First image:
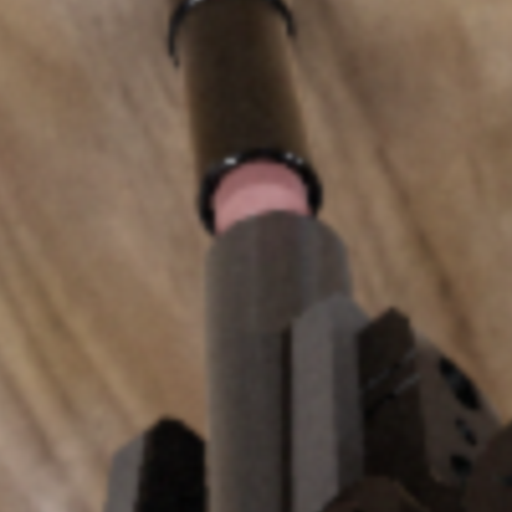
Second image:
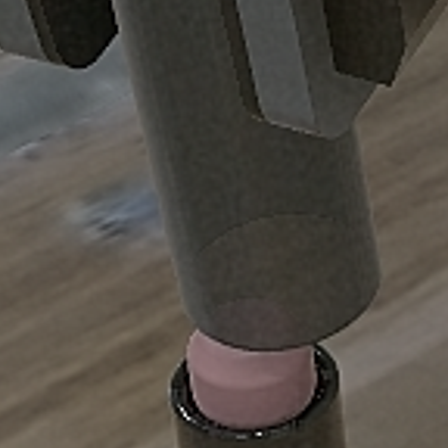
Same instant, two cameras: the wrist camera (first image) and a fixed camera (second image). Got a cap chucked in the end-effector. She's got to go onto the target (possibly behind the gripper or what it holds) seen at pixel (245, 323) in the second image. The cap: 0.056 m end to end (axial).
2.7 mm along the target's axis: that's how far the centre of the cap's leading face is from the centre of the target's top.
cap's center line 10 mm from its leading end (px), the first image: [281, 321]
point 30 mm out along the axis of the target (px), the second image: [208, 49]
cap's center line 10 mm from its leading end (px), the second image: [264, 199]
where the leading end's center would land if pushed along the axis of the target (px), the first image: [275, 261]
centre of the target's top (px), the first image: [265, 235]
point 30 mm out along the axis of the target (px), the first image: [294, 398]
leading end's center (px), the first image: [277, 274]

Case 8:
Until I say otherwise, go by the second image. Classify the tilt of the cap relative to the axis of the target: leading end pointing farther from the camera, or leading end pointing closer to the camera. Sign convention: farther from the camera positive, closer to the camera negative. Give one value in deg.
4.7

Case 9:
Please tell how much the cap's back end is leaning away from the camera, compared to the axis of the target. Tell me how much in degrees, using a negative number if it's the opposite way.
-4.7
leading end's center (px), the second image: [280, 280]
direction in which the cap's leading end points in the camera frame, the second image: [0.17, 0.70, 0.69]

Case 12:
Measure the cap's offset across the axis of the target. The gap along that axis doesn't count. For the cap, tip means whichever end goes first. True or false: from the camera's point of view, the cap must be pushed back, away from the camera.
False

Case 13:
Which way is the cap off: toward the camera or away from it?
Away from the camera, 2.1 mm.
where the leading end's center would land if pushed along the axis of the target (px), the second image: [283, 304]

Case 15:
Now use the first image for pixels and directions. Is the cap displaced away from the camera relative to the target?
Yes
